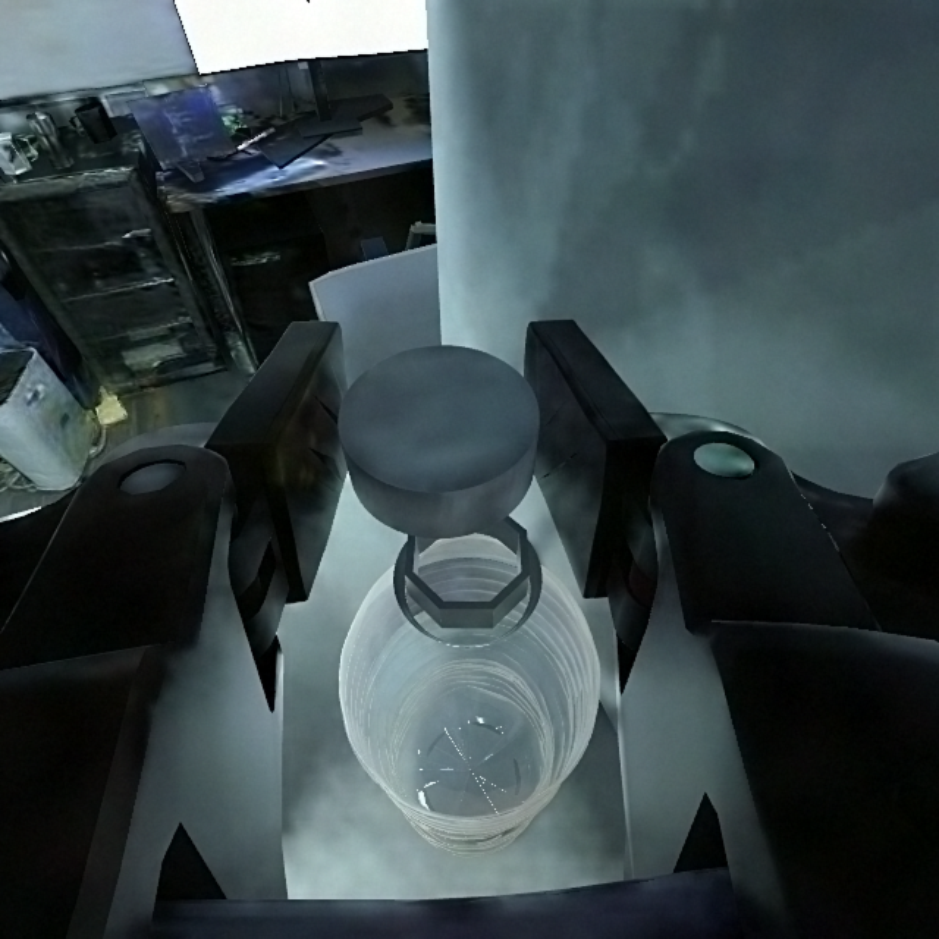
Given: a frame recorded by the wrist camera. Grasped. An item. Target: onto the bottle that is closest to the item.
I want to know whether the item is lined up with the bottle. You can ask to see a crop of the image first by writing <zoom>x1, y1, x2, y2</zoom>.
<zoom>270, 320, 610, 660</zoom>
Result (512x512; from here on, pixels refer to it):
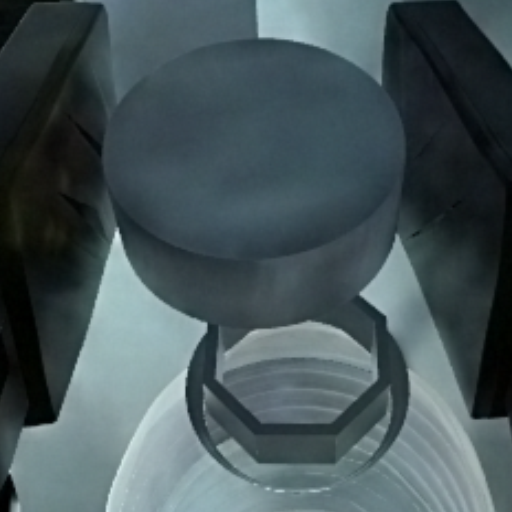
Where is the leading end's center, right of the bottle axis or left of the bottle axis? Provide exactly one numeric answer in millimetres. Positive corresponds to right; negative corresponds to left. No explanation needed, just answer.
-3.4
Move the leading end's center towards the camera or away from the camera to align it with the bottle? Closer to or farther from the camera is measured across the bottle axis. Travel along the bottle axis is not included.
towards
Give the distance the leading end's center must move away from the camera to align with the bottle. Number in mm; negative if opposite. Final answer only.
-5.5
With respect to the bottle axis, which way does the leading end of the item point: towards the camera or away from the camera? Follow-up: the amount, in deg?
1° away
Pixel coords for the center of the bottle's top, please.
x=296, y=349
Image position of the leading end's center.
x=259, y=211
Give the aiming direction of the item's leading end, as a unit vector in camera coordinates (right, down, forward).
[0.01, 0.61, 0.79]
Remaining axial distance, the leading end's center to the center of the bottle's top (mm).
18.3 mm
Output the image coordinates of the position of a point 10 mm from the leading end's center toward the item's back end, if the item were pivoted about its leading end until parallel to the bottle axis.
x=255, y=142
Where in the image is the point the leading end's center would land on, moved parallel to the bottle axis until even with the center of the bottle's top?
x=266, y=310
